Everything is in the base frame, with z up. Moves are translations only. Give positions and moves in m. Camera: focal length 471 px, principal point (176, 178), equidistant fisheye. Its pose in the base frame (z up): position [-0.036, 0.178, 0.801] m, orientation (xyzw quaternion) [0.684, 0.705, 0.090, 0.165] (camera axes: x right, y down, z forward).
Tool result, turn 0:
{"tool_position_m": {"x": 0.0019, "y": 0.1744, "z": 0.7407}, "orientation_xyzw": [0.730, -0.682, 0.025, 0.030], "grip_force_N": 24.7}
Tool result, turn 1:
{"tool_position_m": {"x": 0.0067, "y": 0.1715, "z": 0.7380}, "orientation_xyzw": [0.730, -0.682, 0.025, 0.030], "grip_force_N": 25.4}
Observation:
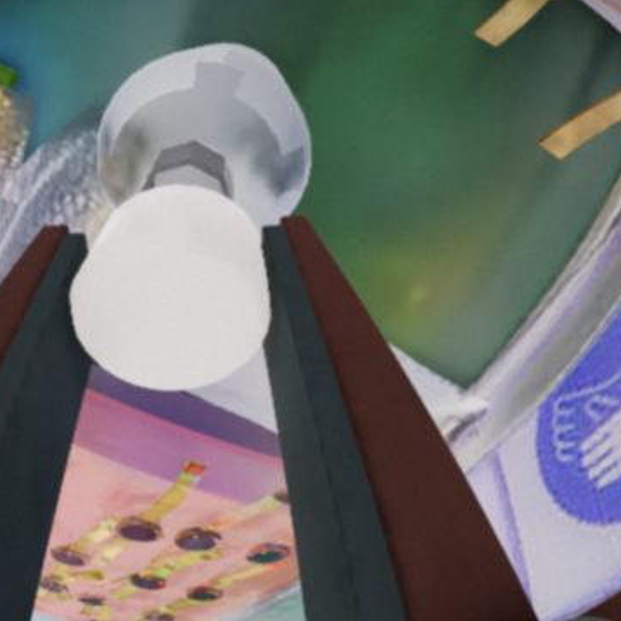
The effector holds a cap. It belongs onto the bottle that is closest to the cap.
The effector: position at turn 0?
{"x": 0.0019, "y": 0.1744, "z": 0.7407}

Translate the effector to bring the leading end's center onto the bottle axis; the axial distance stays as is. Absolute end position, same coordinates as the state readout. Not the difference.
{"x": 0.0120, "y": 0.1694, "z": 0.7380}

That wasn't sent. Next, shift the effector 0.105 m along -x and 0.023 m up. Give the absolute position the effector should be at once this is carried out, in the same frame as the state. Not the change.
{"x": -0.0983, "y": 0.1715, "z": 0.7610}
